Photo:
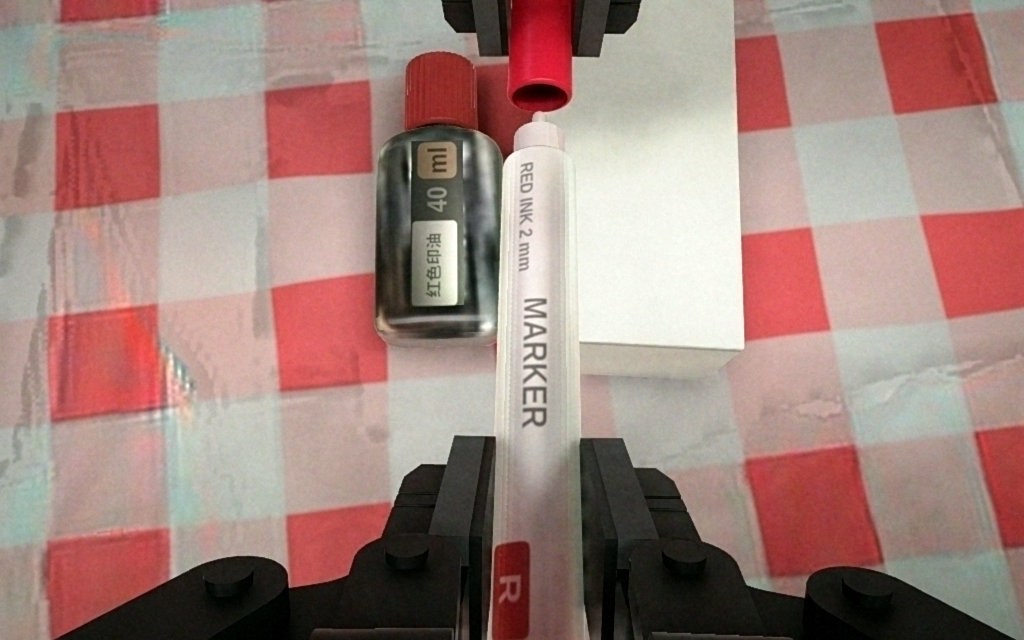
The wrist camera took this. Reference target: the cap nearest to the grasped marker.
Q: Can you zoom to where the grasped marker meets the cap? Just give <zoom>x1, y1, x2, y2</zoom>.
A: <zoom>390, 10, 720, 340</zoom>
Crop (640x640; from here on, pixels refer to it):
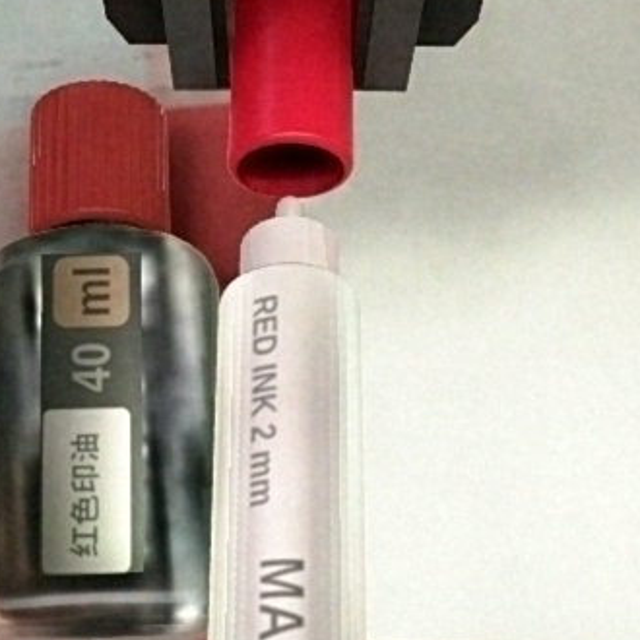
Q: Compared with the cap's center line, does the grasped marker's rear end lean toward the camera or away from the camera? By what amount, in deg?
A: toward, 14 degrees
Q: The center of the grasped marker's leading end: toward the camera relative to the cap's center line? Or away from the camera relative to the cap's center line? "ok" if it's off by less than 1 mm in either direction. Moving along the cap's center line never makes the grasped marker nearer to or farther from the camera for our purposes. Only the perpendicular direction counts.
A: toward
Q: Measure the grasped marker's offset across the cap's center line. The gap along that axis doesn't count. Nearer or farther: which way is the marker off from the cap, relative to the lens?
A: Nearer
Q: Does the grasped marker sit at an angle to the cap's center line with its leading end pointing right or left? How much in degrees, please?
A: 0 degrees
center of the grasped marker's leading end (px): (290, 200)
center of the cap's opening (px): (290, 170)
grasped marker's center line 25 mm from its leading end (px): (288, 389)
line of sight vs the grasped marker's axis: 48 degrees
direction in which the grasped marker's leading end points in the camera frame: [0.02, -0.88, 0.47]
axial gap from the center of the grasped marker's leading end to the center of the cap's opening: 5 mm
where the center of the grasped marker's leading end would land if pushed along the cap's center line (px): (291, 161)
